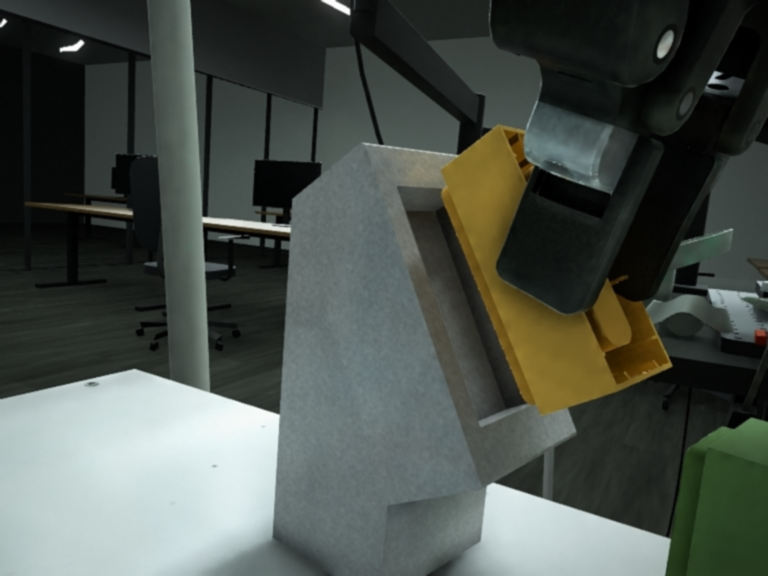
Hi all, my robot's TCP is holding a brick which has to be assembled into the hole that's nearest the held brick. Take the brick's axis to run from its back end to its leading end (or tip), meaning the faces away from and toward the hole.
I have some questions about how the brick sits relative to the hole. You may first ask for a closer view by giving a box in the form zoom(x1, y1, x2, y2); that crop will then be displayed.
zoom(240, 116, 700, 576)
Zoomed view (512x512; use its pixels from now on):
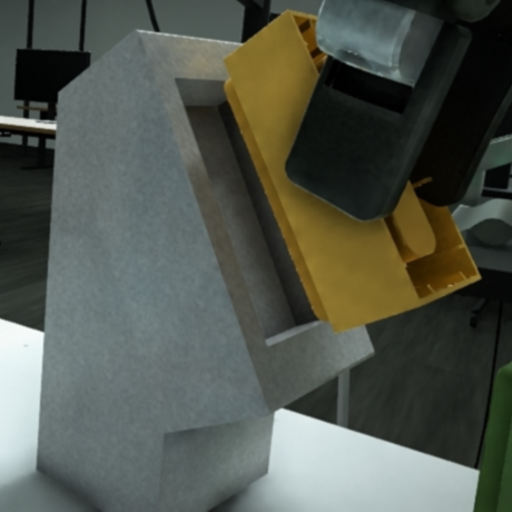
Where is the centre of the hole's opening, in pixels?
[260, 200]
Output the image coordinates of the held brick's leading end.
[299, 193]
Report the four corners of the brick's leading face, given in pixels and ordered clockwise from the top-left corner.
[219, 80], [284, 86], [377, 301], [317, 325]
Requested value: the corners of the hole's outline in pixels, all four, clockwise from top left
[173, 77], [255, 82], [341, 314], [267, 346]
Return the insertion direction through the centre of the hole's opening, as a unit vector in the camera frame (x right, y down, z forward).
[-0.66, 0.35, 0.67]
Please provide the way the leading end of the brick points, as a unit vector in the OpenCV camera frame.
[-0.63, 0.40, 0.66]
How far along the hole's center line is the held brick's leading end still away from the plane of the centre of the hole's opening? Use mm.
9.6 mm
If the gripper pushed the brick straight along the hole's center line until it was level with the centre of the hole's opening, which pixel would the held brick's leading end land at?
[268, 206]
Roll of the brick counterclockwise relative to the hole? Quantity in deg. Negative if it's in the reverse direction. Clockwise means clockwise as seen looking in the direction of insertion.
-1.2
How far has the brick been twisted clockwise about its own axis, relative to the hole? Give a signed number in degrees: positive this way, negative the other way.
1.2
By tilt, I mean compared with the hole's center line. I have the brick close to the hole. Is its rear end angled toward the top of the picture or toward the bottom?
Top
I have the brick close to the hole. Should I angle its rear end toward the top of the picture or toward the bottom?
Bottom
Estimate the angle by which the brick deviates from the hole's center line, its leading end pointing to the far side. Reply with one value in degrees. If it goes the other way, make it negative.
0.2
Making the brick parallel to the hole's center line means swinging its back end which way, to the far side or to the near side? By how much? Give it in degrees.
0.2° to the far side
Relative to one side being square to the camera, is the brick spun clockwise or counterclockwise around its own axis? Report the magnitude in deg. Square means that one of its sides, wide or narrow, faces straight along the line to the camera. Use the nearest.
11.2° clockwise
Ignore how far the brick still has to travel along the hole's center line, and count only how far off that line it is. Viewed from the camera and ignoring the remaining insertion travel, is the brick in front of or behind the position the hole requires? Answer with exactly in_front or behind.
behind
